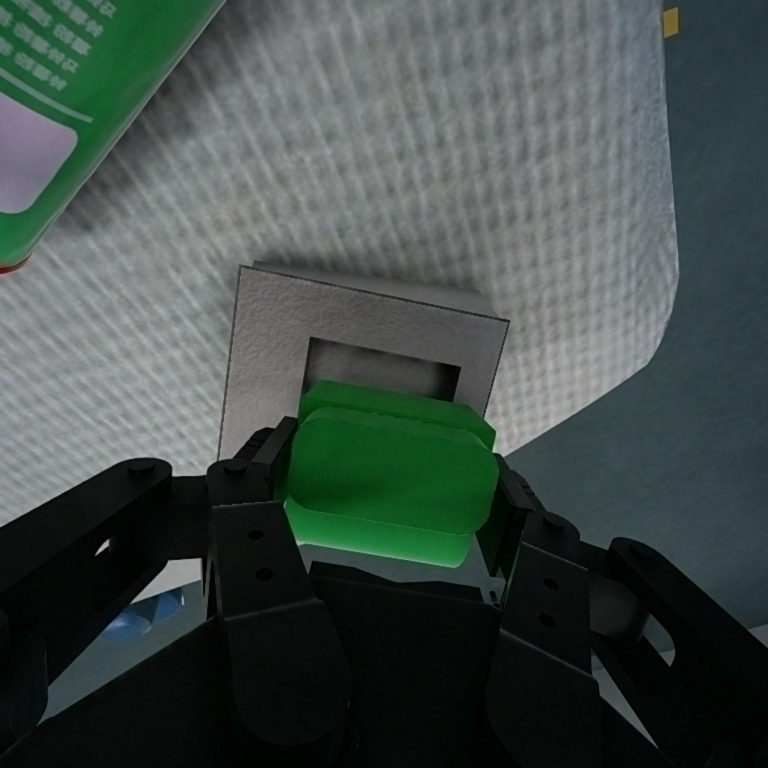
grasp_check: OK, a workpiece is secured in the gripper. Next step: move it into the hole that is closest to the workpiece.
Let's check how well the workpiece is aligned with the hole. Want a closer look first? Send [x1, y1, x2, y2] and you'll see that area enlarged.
[200, 280, 570, 650]
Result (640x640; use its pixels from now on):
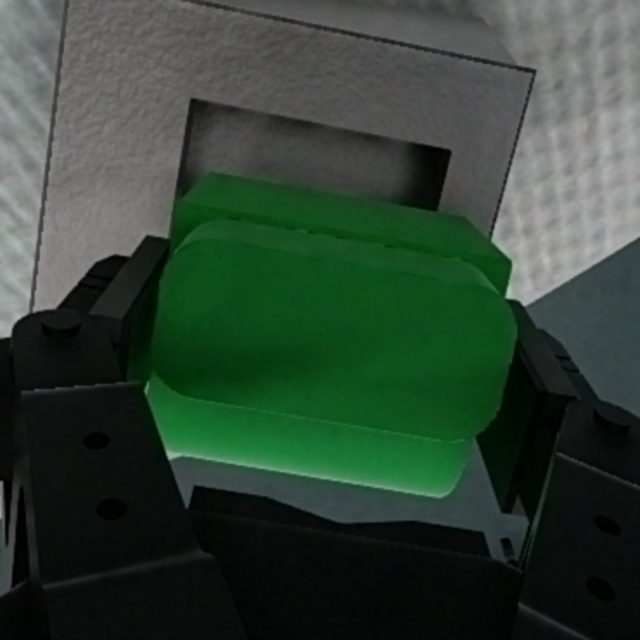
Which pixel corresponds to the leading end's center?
[316, 313]
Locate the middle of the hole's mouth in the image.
[297, 244]
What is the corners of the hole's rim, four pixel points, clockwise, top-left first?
[190, 97], [452, 150], [395, 377], [152, 332]
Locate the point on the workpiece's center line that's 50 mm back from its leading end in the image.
[317, 416]
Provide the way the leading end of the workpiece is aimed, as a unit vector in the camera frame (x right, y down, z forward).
[-0.01, -0.15, 0.99]
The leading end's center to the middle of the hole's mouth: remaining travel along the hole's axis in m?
0.0070 m
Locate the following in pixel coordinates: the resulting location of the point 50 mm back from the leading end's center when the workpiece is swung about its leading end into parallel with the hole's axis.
[314, 437]
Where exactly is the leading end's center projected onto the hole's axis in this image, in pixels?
[296, 253]
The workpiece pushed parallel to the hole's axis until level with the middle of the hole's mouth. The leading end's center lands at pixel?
[316, 301]
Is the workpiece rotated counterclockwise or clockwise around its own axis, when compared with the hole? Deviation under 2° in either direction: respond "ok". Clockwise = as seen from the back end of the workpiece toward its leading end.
ok
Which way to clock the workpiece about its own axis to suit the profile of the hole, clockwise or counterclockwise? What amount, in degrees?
clockwise, 1°
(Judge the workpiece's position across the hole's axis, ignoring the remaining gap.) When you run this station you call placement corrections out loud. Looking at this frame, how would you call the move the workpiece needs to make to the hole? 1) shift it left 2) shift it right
1
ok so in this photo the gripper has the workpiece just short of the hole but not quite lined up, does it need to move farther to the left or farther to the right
farther to the left
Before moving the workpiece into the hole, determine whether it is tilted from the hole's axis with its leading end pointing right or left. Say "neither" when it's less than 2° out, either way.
neither
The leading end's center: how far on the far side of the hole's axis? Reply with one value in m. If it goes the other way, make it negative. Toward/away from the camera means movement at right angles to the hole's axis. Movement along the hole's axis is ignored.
0.0146
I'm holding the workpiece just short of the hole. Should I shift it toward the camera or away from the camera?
I should shift it toward the camera.
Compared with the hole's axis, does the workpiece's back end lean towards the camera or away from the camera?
towards
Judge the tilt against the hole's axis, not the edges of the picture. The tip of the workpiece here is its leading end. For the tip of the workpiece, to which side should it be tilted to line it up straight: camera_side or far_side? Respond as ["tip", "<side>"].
["tip", "camera_side"]
